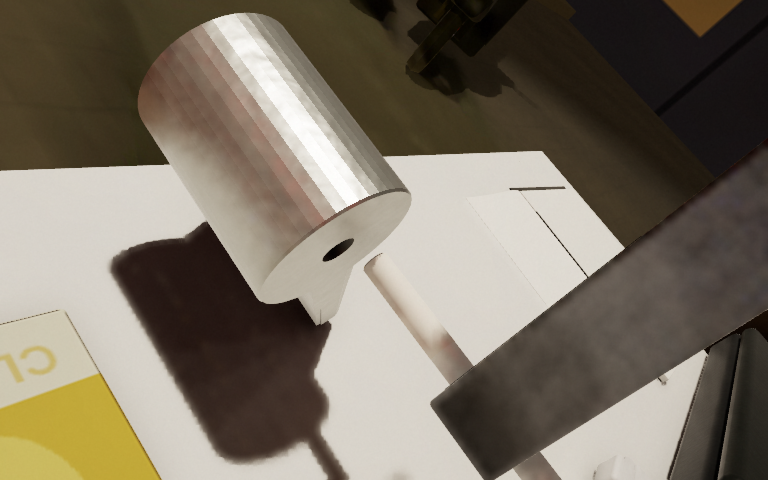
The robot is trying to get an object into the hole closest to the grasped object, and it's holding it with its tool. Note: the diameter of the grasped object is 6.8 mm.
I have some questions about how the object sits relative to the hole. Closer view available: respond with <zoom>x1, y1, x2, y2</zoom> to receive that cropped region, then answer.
<zoom>290, 190, 470, 370</zoom>
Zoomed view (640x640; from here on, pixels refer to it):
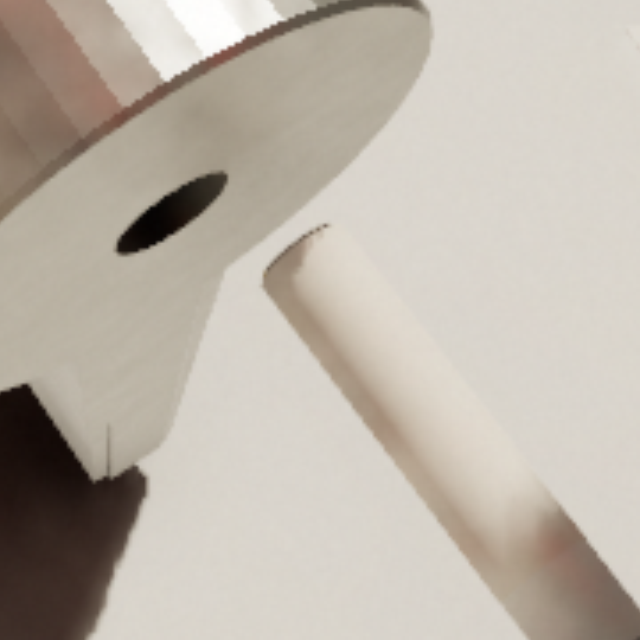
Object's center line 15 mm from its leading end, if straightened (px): (431, 435)
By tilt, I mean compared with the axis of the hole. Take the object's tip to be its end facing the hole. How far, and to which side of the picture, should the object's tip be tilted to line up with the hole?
2° to the right
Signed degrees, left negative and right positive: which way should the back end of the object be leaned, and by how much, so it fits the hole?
-2°
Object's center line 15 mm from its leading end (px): (436, 430)
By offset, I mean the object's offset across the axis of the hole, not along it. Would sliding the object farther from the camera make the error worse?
Yes
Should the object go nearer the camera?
Yes
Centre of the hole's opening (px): (172, 213)
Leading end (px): (299, 252)
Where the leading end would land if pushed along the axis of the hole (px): (251, 185)
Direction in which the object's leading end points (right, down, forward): [-0.59, -0.76, 0.27]
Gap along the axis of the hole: 5.7 mm
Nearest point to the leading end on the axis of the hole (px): (221, 283)
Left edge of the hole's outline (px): (116, 253)
